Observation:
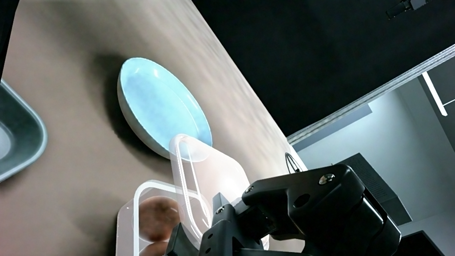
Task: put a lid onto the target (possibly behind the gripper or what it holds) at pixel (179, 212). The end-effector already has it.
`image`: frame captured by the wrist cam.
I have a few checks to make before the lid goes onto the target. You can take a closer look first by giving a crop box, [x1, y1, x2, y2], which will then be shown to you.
[130, 56, 330, 256]
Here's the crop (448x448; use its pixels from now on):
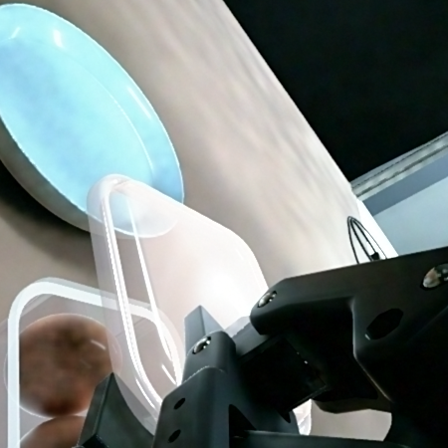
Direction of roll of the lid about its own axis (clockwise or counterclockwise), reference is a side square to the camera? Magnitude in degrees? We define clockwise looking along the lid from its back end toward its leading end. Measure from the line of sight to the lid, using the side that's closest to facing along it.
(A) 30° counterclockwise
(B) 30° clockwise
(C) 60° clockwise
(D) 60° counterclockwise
B
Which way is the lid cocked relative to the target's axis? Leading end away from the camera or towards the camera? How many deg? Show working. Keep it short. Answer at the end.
If it were straight, the lid would be seen about 61° from end-on
It's seen about 62° from end-on
Its back end leans 62 - 61 = 1° away from the camera, so its leading end points towards the camera
So: Towards, 1°
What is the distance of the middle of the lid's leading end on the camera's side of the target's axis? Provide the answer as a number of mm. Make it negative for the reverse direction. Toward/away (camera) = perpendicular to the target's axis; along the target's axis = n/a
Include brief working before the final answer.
Leading end at (199, 309), target at (111, 349)
Gap along the axis ≈ 39.8 mm
Pushed straight on, it lands at (123, 349)
Its miss has a component of 11.2 px away from the camera
Scale that way ≈ 1.62 px/mm
Offset = 11.2 / 1.62 = 6.9 mm
So: -6.9
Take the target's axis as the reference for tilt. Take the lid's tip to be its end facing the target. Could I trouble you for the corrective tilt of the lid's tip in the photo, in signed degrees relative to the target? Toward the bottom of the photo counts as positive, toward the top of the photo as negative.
-6°
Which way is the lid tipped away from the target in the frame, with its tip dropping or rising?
dropping
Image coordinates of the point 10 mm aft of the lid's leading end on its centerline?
(218, 295)
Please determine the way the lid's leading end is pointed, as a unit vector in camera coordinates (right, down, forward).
[-0.75, 0.59, 0.29]
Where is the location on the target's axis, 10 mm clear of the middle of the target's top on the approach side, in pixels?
(129, 339)
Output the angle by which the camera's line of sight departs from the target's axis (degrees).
51°
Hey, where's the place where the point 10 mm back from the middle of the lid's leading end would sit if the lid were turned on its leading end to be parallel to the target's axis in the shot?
(219, 298)
